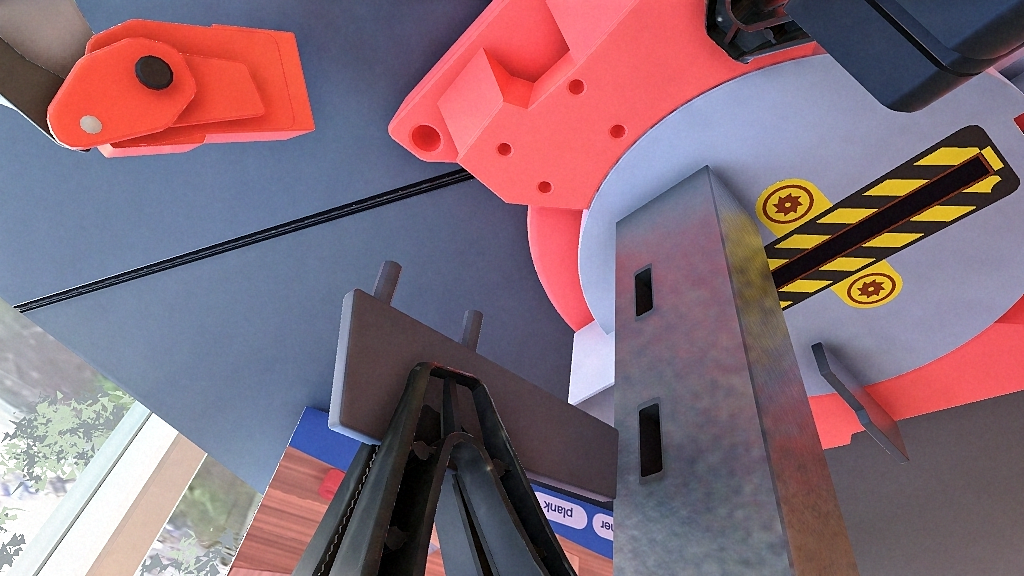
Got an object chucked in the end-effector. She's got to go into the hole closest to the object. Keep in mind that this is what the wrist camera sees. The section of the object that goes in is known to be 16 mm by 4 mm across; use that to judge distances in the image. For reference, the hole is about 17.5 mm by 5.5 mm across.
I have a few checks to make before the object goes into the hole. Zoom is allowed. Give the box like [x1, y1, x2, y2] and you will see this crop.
[320, 196, 700, 576]
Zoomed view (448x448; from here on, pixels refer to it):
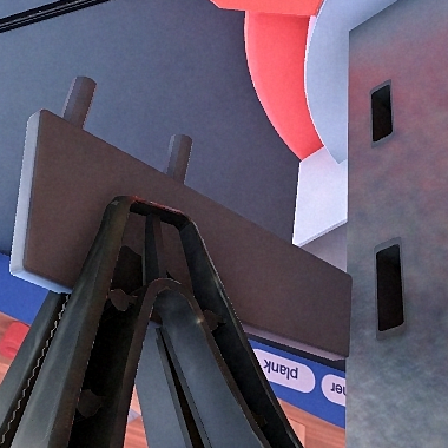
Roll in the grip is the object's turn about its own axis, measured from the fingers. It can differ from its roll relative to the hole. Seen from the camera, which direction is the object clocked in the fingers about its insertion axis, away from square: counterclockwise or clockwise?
clockwise
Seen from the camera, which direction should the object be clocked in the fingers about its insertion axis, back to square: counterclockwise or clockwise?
counterclockwise
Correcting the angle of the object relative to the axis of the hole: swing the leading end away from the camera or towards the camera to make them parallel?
towards
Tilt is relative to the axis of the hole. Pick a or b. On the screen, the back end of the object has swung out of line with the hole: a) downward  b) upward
a
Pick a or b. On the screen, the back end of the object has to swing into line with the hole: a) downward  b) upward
b
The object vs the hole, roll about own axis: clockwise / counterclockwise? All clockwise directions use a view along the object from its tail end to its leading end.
clockwise
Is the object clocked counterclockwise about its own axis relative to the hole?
no
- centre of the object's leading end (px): (344, 317)
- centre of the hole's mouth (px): (389, 286)
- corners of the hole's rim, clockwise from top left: (376, 252), (399, 242), (404, 324), (378, 332)
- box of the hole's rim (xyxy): [376, 242, 404, 332]
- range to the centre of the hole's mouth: 13.5 cm
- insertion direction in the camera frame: [0.70, 0.59, 0.41]
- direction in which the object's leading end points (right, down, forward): [0.74, 0.46, 0.49]
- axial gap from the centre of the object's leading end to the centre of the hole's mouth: 6.0 mm
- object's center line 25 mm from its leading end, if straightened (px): (249, 248)
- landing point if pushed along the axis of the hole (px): (364, 332)
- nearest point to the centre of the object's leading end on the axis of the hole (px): (369, 270)
